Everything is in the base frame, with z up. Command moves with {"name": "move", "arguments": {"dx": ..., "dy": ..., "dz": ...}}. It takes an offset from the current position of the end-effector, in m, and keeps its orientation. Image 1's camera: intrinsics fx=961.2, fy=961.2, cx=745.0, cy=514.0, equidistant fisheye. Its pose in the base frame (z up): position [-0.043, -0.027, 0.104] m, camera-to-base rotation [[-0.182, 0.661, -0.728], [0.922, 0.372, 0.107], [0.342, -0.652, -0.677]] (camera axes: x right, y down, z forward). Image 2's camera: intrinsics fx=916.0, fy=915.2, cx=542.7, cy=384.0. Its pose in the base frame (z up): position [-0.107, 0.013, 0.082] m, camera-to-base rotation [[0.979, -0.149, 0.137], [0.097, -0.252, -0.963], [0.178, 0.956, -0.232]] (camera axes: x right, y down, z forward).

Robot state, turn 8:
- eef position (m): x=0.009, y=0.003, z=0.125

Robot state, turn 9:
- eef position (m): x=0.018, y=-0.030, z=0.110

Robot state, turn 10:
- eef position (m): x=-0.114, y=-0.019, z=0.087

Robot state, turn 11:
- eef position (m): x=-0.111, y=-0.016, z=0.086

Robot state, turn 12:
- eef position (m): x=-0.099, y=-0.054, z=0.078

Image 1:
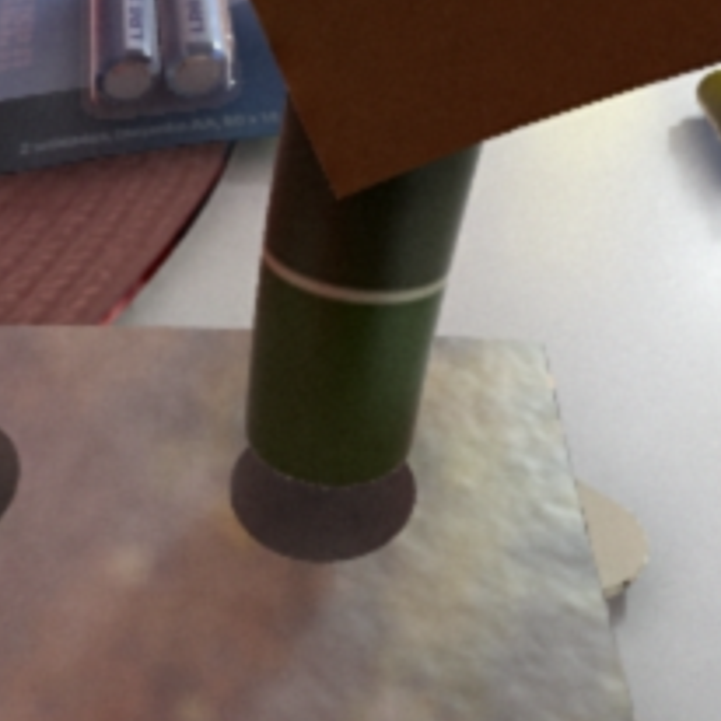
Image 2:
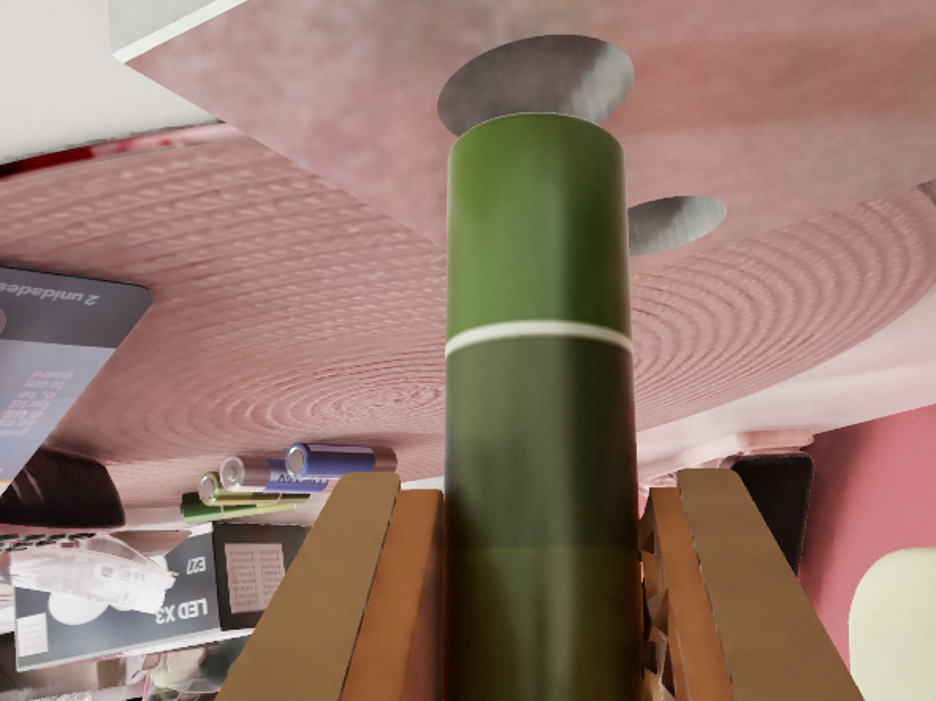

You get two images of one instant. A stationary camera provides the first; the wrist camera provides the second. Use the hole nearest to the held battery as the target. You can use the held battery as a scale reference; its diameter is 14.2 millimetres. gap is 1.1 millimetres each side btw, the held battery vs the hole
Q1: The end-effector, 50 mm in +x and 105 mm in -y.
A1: {"name": "move", "arguments": {"dx": 0.050, "dy": -0.105, "dz": 0.000}}
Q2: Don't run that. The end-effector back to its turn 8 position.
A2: {"name": "move", "arguments": {"dx": 0.108, "dy": 0.057, "dz": 0.047}}
